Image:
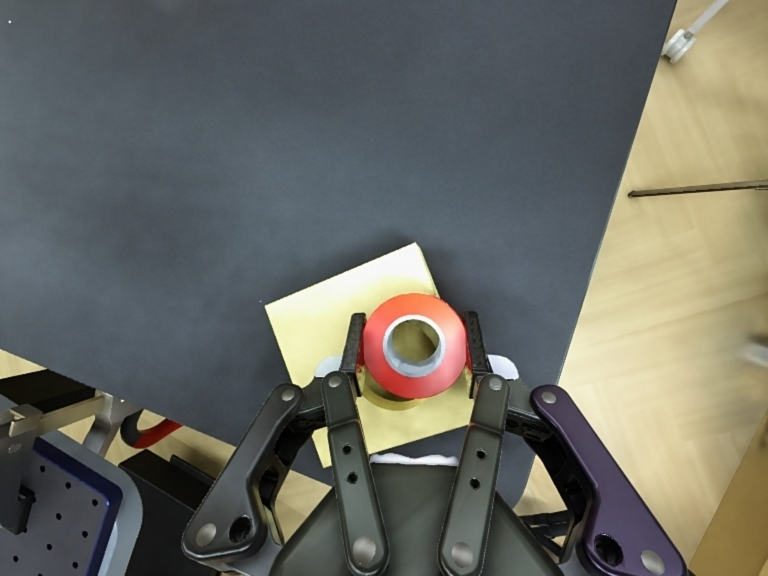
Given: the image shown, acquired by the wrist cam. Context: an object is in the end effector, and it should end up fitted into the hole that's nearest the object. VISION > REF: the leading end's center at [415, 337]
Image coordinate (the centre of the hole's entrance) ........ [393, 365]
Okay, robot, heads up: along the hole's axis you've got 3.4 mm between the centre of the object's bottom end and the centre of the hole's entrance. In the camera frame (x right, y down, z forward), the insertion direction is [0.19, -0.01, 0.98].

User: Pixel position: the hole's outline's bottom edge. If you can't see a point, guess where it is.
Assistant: [393, 410]
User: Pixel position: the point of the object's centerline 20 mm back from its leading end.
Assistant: [414, 344]
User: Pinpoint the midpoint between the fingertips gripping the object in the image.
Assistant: [413, 320]
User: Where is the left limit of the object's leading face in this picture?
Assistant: [370, 336]
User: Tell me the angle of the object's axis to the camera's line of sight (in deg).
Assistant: 9.7°
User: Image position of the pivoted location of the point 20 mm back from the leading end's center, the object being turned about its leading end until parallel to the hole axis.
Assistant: [411, 344]
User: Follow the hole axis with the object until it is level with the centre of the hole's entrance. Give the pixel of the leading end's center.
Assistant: [416, 336]
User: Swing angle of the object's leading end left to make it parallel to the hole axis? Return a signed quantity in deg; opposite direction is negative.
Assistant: -3.7
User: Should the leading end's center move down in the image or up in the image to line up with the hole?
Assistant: Down
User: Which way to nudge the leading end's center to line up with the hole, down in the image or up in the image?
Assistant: Down
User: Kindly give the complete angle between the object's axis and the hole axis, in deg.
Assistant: 3.7°
